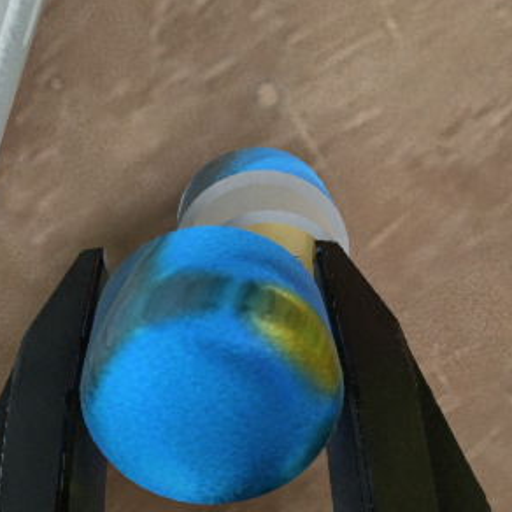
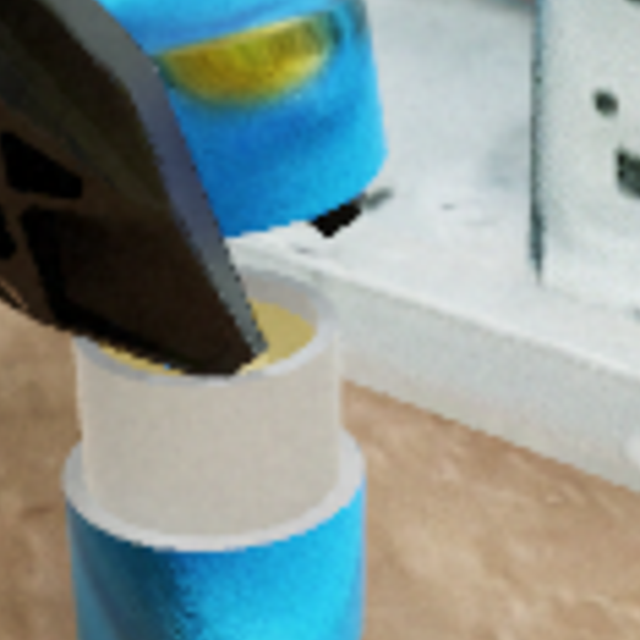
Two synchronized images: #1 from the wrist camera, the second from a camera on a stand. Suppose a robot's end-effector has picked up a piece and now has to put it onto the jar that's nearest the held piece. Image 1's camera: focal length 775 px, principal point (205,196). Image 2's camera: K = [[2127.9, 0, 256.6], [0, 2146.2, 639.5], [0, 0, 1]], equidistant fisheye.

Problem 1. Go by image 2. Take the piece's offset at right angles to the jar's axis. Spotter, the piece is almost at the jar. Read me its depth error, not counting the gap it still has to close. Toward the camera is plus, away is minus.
-8.8 mm
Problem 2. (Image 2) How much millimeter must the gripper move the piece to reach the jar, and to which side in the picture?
2.8 mm to the left
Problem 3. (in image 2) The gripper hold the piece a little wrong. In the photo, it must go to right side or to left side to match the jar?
Left side
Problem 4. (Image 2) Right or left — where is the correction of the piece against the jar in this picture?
Left
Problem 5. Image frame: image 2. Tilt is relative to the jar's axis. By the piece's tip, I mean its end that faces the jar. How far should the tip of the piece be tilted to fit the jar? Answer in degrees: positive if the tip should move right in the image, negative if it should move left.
-7°
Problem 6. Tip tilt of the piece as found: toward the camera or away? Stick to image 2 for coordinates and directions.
As found, the tip is tilted 2° toward the camera.
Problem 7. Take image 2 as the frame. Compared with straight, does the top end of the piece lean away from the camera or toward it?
away
